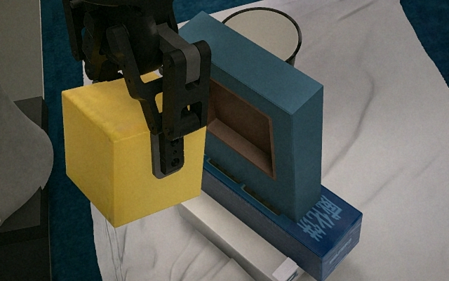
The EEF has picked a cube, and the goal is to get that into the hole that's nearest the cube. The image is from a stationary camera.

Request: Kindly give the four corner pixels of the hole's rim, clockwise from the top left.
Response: [191, 66], [268, 118], [273, 177], [205, 127]
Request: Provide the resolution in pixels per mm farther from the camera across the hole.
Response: 0.5
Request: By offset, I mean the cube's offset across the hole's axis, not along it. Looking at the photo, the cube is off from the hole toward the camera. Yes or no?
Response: Yes
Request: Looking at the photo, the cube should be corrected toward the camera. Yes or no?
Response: No
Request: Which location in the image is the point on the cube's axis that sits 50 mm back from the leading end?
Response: [115, 151]
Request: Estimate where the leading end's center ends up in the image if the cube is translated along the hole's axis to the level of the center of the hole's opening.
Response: [215, 97]
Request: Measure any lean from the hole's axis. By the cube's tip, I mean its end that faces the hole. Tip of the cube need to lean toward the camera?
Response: Yes
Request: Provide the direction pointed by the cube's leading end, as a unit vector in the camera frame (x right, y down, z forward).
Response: [0.78, -0.28, 0.55]
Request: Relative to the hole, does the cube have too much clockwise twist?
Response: No.
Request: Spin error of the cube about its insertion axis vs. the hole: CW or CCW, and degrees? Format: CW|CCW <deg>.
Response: CCW 9
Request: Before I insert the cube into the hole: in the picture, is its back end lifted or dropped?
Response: Lifted
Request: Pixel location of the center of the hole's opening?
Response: [233, 123]
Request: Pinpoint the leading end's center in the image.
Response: [176, 131]
